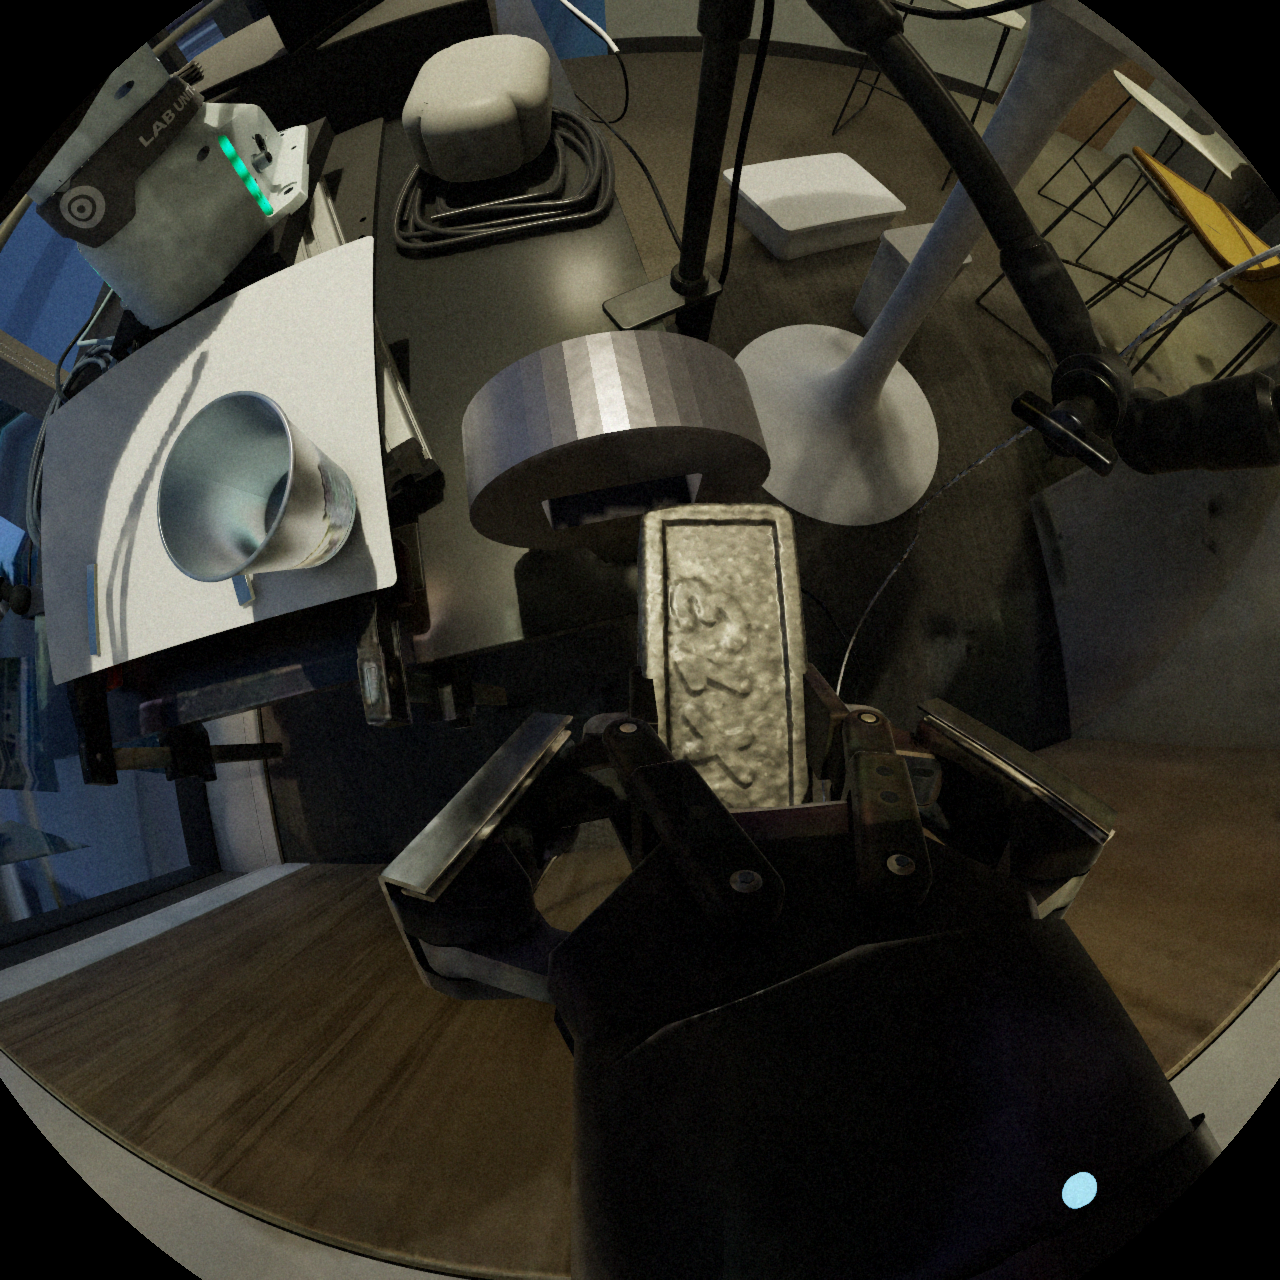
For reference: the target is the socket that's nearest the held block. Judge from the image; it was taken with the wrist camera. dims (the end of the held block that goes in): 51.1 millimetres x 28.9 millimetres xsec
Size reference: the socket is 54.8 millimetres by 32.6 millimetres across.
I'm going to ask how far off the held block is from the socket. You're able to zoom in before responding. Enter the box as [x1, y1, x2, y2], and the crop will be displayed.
[470, 420, 1020, 970]
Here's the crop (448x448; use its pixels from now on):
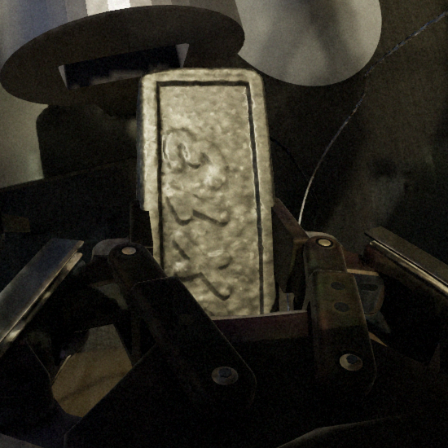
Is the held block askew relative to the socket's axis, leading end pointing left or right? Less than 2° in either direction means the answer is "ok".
right
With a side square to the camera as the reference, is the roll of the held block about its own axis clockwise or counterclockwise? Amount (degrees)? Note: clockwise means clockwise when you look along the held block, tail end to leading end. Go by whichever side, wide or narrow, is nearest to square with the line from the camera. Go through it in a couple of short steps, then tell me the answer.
Across its leading end, its midline runs from (145, 78) to (247, 79)
Square to the camera, that would run from (145, 82) to (248, 76)
So it's rolled about 10° clockwise
=> clockwise, 10°
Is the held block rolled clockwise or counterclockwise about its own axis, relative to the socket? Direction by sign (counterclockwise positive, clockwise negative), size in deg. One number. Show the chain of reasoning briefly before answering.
Across its leading end, its midline runs from (145, 78) to (247, 79)
Matched to the socket, that would run from (145, 79) to (247, 79)
So it's rolled about 1° clockwise
=> -1
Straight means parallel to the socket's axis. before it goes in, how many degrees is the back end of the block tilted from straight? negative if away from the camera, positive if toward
+6°
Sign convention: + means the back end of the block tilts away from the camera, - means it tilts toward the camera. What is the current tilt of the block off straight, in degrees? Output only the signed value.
-6
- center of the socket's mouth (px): (124, 67)
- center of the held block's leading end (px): (197, 78)
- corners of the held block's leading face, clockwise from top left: (146, 64), (255, 66), (239, 92), (143, 91)
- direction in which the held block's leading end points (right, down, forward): [-0.02, -0.98, 0.18]
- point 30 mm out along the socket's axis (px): (136, 133)
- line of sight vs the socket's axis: 70°
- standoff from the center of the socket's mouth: 11.9 mm
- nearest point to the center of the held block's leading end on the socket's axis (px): (129, 92)
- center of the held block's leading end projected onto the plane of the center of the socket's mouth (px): (191, 53)
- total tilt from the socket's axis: 11°
